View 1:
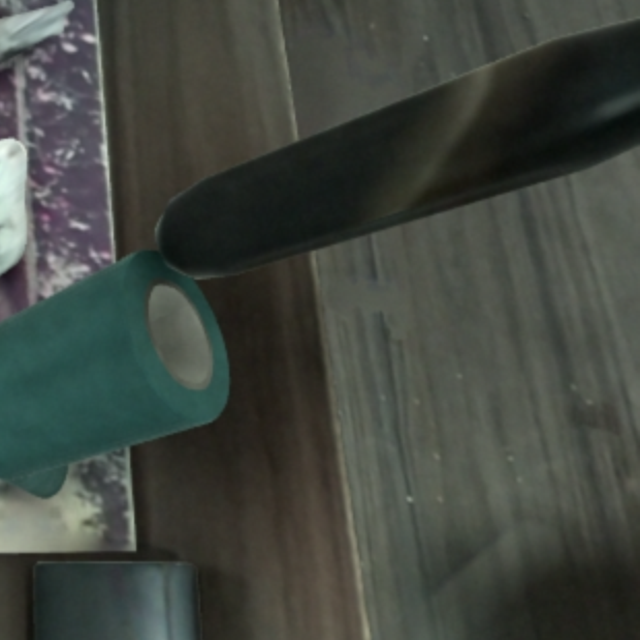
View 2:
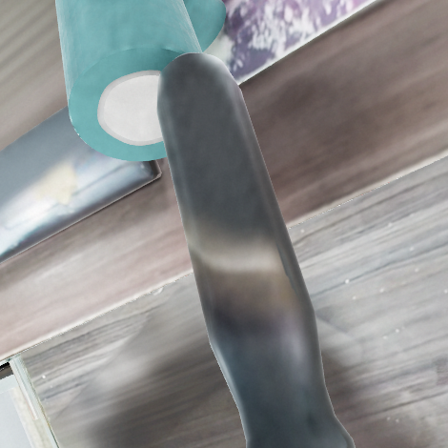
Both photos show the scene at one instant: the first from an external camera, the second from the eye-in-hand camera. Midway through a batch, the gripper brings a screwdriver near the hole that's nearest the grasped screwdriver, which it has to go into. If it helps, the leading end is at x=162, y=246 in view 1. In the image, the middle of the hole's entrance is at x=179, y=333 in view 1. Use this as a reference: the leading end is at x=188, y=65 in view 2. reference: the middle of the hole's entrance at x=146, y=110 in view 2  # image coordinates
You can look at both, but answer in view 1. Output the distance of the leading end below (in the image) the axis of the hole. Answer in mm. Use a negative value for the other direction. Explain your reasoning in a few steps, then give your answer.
Leading end at x=162, y=246, hole at x=179, y=333
Gap along the axis ≈ 2.6 mm
Pushed straight in, it lands at x=151, y=252
Its miss has a component of 85.3 px up in the image
Scale that way ≈ 5.02 px/mm
Offset = 85.3 / 5.02 = 17.0 mm
Final answer: -17.0

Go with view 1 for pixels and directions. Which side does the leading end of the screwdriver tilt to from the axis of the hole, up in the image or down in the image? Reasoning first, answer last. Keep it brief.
Leading end at x=162, y=246
50 mm back along its center line: x=455, y=144
If it were straight, that would be at x=439, y=106
The difference has a component of 40.8 px down in the image
At about 6.51 px/mm, that's 40.8 / 6.51 = 6.3 mm
Its tail end leans asin(6.3 / 50) = 7° that way, so its leading end points up in the image
Final answer: Up

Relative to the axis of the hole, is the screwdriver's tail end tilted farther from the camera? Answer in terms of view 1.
Yes
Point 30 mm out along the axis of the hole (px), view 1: x=332, y=272
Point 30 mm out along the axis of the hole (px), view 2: x=168, y=201
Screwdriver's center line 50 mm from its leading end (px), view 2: x=243, y=258
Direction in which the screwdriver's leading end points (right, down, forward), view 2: [-0.26, -0.86, 0.44]
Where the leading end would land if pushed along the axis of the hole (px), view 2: x=186, y=58

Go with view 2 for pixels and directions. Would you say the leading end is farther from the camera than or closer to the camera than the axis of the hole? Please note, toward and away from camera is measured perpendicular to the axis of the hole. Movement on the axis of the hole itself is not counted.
Closer

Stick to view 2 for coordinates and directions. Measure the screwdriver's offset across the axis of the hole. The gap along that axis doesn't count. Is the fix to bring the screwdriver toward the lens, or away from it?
Away from the lens, 11.7 mm.
